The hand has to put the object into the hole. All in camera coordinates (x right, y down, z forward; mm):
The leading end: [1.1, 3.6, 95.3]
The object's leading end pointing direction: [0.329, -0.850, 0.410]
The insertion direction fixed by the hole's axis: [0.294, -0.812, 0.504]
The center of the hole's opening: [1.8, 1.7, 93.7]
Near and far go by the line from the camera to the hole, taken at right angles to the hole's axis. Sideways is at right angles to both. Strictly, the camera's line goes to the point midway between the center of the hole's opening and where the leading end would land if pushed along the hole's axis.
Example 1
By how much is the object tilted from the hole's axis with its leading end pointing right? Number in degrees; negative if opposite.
+1

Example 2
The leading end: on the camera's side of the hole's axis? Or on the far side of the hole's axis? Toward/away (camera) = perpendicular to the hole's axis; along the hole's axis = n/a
Far side

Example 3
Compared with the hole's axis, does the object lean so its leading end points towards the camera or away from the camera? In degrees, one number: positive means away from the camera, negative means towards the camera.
-6
